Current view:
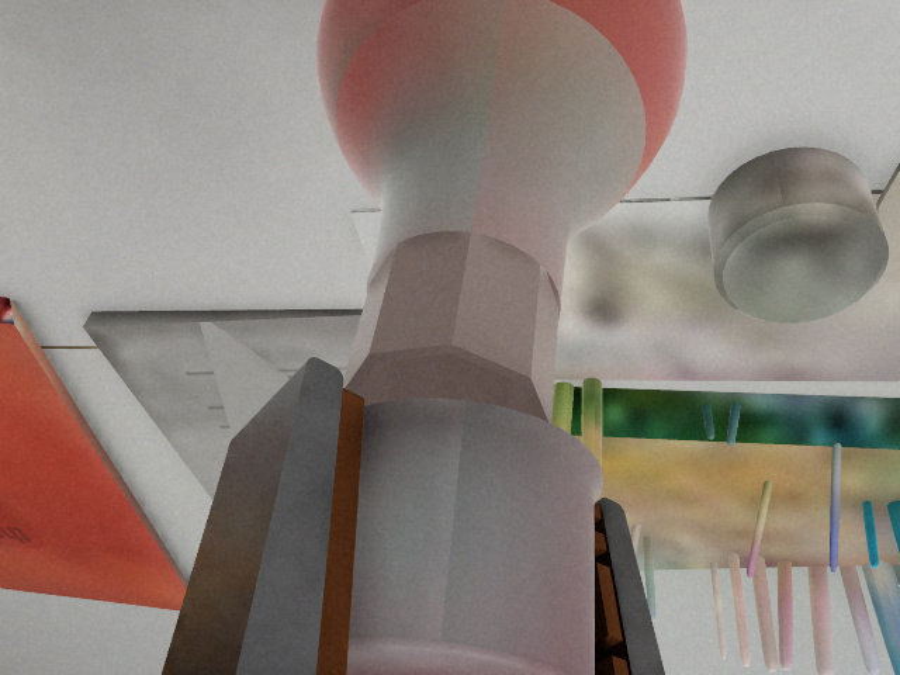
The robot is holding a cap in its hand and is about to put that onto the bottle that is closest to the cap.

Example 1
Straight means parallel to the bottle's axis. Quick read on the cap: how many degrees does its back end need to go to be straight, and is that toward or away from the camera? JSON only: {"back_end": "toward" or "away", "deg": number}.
{"back_end": "toward", "deg": 5}
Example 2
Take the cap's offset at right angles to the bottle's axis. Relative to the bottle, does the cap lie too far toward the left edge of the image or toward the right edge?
It lies too far toward the right edge.
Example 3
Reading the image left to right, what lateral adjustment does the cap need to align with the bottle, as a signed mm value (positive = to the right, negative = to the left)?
-2.3 mm
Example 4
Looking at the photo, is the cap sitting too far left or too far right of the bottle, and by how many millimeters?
Too far right, 2.3 mm
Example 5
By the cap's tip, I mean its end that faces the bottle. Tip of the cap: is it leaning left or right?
Left.
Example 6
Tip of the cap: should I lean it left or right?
Right.
